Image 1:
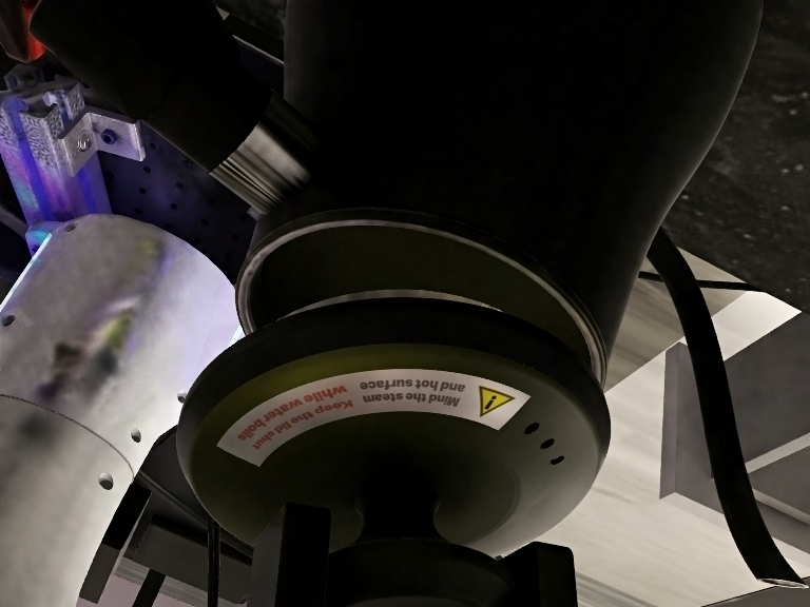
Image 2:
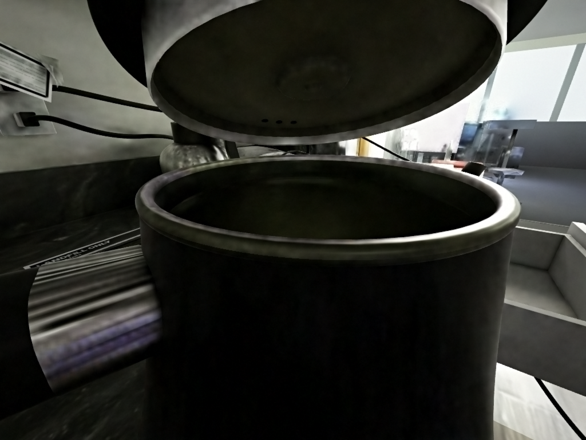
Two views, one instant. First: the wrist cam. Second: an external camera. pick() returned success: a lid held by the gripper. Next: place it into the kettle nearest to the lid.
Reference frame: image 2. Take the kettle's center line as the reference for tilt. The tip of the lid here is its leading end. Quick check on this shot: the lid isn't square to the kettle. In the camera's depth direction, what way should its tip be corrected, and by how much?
Away from the camera, 17.1°

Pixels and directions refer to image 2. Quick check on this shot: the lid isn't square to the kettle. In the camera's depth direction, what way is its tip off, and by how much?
Toward the camera, 17.1°

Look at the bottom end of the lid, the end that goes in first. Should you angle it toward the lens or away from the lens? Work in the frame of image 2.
away

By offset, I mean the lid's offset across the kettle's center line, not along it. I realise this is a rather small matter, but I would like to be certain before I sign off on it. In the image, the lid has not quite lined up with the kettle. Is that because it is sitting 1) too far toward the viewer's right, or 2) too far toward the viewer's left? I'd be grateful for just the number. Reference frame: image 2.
2

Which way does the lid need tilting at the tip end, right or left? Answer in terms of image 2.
Left

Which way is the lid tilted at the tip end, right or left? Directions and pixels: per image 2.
Right
